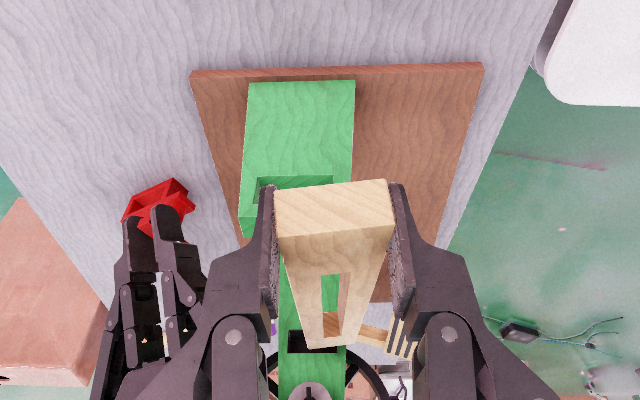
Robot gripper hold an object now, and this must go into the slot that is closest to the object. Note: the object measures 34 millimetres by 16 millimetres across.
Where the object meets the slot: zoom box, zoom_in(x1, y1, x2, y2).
zoom_in(230, 170, 460, 400)
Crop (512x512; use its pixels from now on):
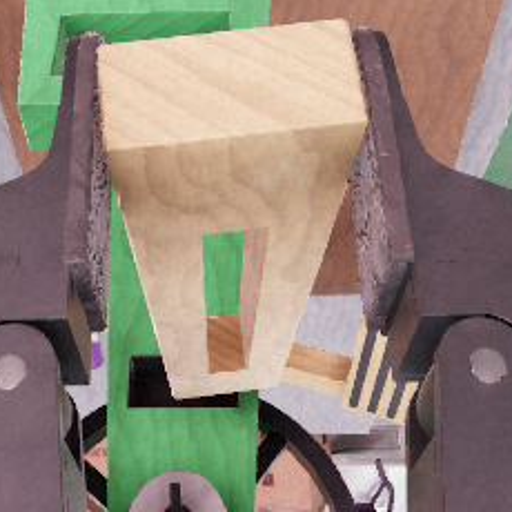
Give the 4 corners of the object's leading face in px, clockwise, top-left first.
[168, 348], [271, 336], [279, 386], [173, 400]
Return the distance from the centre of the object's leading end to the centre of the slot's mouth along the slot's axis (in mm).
6.3 mm
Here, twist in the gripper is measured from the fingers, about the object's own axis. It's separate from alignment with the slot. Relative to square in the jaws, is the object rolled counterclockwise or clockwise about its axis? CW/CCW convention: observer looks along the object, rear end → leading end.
counterclockwise
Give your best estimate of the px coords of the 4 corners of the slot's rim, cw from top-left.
[131, 356], [234, 355], [235, 405], [128, 406]
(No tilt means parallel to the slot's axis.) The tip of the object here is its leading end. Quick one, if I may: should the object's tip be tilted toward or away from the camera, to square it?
Toward
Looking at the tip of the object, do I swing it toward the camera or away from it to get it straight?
Toward
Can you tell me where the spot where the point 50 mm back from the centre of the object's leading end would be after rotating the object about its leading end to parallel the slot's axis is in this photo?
[220, 290]
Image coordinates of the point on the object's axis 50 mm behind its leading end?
[224, 333]
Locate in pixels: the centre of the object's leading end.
[223, 367]
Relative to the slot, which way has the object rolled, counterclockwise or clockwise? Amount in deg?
counterclockwise, 6.5°
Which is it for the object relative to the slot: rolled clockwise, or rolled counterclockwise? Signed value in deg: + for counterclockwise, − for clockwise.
+6.5
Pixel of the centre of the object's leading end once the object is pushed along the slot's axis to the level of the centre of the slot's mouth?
[223, 376]
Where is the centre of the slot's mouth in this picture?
[182, 380]
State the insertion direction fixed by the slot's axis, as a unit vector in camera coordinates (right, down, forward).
[0.03, 0.69, 0.73]
